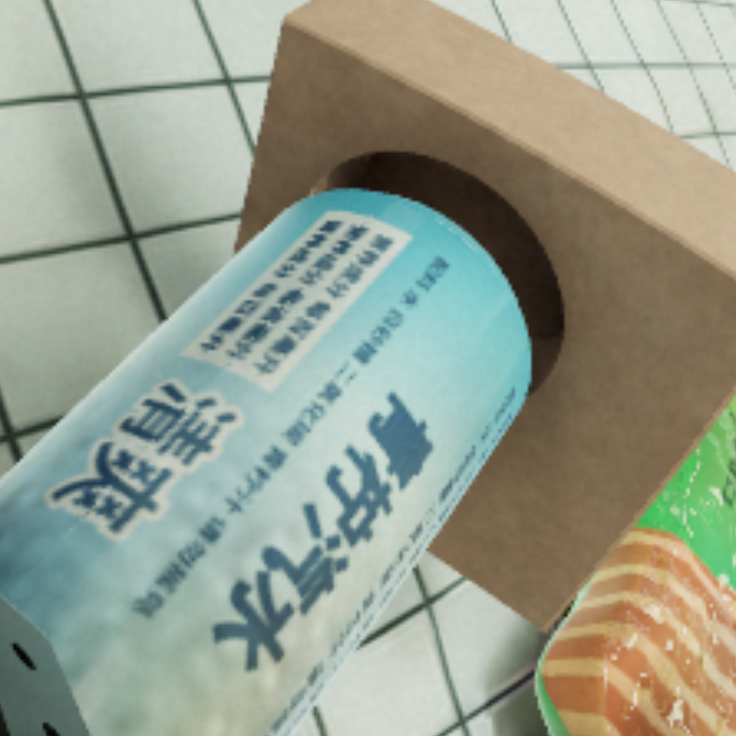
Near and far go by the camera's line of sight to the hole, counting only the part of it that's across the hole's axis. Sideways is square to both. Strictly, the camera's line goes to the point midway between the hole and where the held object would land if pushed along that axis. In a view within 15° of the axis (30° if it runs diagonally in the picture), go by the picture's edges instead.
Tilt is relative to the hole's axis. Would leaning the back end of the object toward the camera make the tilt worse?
No

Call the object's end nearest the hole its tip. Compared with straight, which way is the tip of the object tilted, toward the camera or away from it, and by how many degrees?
Toward the camera, 2°

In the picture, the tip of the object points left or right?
left
